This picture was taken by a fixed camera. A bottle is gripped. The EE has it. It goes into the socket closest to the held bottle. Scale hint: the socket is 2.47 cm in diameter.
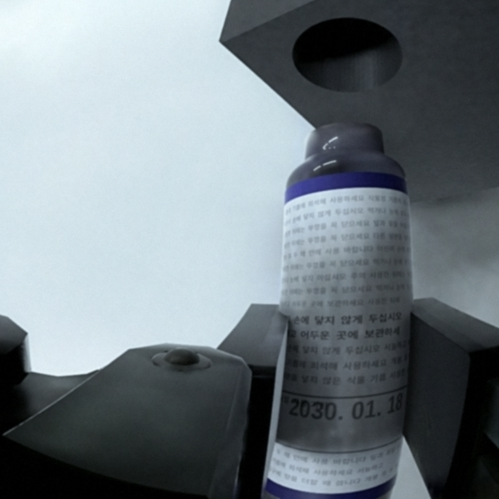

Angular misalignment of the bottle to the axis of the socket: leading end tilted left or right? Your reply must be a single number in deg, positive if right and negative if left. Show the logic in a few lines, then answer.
Leading end at (343, 140)
50 mm back along its center line: (339, 401)
If it were straight, that would be at (300, 403)
The difference has a component of 37.9 px right
At about 5.92 px/mm, that's 37.9 / 5.92 = 6.4 mm
Its back end leans asin(6.4 / 50) = 7° that way, so its leading end points left
Answer: -7
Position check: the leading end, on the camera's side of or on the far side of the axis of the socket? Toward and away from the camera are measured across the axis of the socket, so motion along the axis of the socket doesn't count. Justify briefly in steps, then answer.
Leading end at (343, 140), socket at (347, 59)
Gap along the axis ≈ 17.9 mm
Pushed straight in, it lands at (346, 70)
Its miss has a component of 11.2 px away from the camera
Scale that way ≈ 2.9 px/mm
Offset = 11.2 / 2.9 = 3.9 mm
Answer: far side
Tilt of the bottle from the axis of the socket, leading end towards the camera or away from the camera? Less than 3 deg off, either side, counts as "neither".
towards
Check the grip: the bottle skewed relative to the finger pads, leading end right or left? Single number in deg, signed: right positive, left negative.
0
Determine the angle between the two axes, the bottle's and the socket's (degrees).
9
